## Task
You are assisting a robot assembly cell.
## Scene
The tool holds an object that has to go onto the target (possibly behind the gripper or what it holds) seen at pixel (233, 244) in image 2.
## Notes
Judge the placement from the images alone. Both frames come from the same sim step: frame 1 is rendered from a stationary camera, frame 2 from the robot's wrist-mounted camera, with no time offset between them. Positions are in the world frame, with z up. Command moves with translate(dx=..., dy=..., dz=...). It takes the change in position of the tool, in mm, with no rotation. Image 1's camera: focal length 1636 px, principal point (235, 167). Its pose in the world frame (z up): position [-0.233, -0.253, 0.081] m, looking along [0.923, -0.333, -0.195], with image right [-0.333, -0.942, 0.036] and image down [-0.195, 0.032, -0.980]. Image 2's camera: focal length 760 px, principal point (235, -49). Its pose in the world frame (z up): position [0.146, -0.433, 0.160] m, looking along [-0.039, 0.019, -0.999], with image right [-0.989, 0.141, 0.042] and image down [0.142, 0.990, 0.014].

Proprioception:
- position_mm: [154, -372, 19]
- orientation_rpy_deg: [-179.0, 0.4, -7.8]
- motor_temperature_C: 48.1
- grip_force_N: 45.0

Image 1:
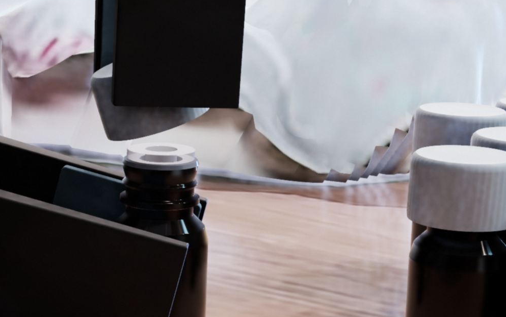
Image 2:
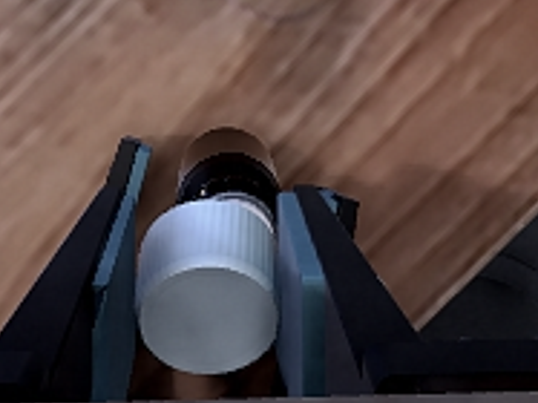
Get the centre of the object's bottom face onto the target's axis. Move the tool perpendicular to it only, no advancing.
translate(dx=-5, dy=1, dz=0)
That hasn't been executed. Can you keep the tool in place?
translate(dx=0, dy=0, dz=0)
